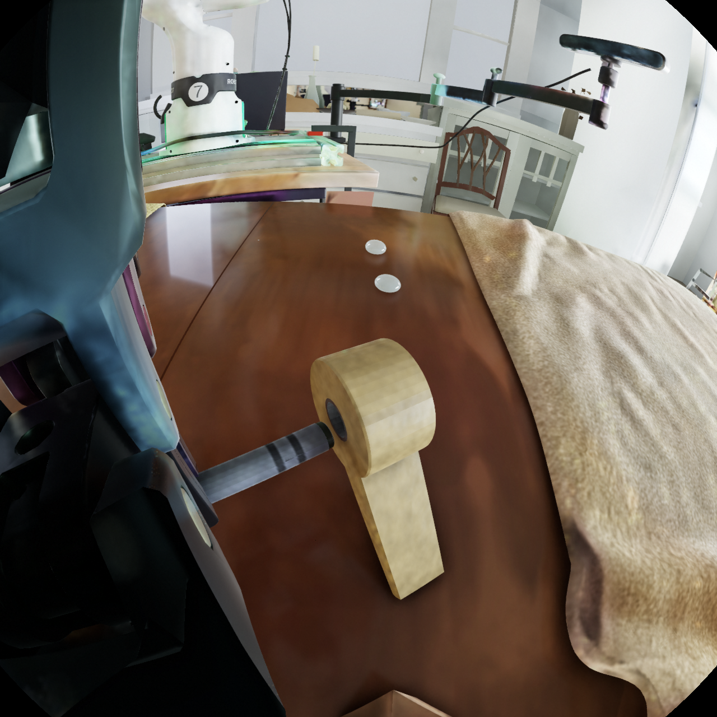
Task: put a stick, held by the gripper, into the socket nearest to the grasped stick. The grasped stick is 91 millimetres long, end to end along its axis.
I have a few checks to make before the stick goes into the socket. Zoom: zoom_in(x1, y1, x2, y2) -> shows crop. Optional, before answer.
zoom_in(220, 340, 410, 530)
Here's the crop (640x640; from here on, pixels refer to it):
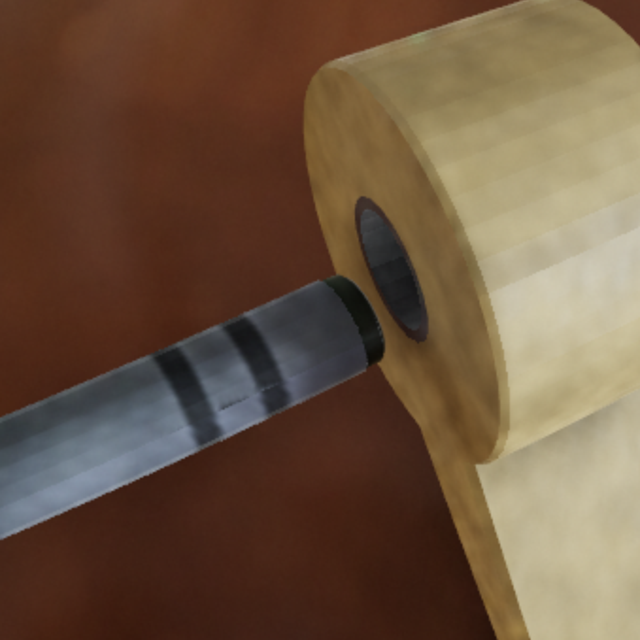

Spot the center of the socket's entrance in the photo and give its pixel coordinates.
(389, 270)

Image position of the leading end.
(362, 315)

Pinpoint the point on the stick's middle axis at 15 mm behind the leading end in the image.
(188, 396)

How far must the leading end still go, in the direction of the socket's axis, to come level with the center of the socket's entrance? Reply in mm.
3 mm

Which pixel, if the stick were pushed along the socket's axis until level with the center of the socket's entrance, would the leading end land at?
(397, 301)

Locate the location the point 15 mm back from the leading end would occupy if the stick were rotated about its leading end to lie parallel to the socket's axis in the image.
(181, 386)

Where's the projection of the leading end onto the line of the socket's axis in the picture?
(354, 283)

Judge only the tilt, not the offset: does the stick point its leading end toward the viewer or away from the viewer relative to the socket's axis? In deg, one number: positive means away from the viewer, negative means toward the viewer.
5

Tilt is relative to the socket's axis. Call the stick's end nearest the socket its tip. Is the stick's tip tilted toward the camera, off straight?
No.

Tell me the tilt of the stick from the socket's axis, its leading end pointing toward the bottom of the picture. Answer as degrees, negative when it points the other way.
-3
